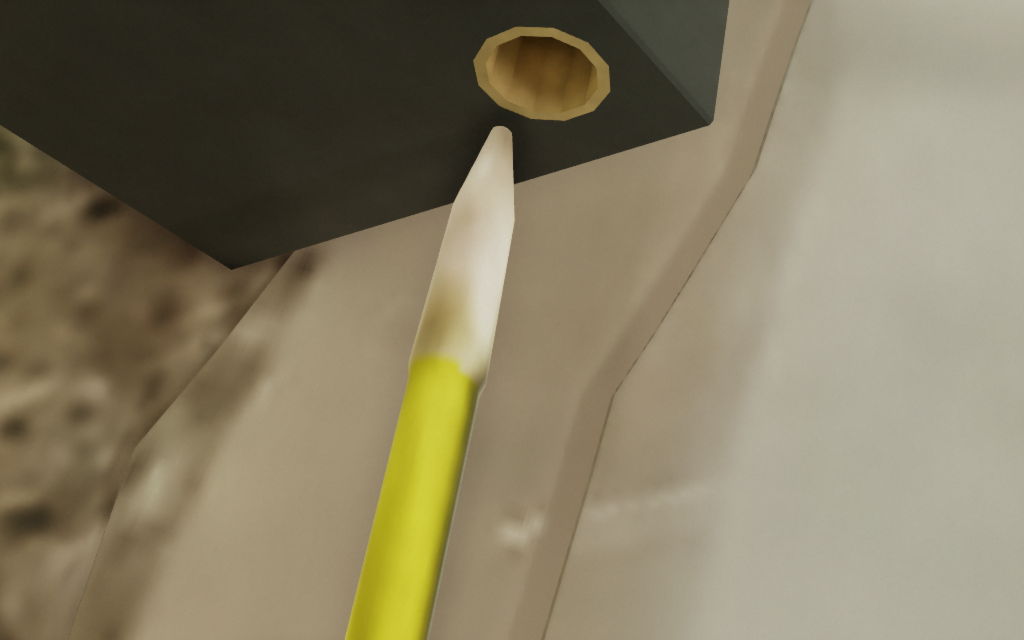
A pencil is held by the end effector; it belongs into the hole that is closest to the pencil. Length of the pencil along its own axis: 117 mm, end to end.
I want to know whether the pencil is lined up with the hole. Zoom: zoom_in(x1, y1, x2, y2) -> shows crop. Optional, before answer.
zoom_in(180, 0, 700, 520)
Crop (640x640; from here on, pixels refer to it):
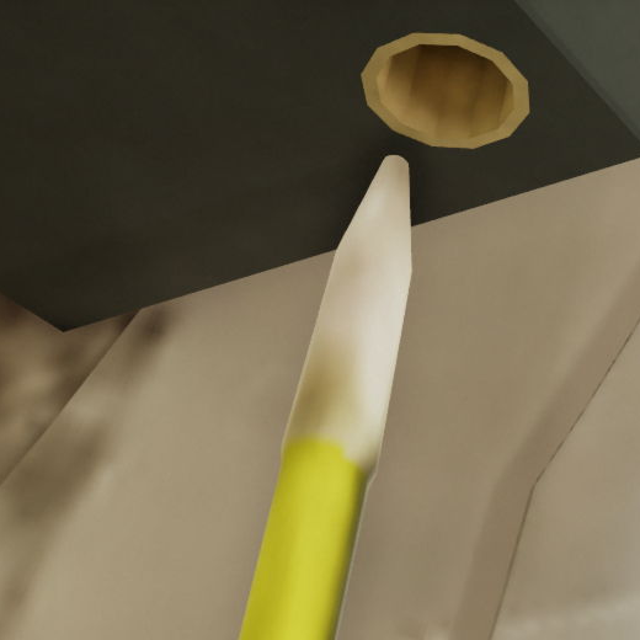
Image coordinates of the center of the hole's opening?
(445, 93)
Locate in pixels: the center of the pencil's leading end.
(396, 163)
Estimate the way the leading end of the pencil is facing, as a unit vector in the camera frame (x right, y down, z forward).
[0.18, -0.88, 0.44]
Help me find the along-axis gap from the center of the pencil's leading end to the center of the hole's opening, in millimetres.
0.8 mm
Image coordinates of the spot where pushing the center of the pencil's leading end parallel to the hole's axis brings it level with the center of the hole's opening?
(398, 154)
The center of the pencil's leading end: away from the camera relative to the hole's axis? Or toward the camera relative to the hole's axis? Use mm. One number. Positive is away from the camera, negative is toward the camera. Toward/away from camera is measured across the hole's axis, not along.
7.8
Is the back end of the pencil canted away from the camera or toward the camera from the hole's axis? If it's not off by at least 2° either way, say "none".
none
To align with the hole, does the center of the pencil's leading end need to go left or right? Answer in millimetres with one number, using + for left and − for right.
-2.2
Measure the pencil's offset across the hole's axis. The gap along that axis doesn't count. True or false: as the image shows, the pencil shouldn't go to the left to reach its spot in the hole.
True
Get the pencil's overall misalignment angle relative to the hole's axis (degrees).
0°
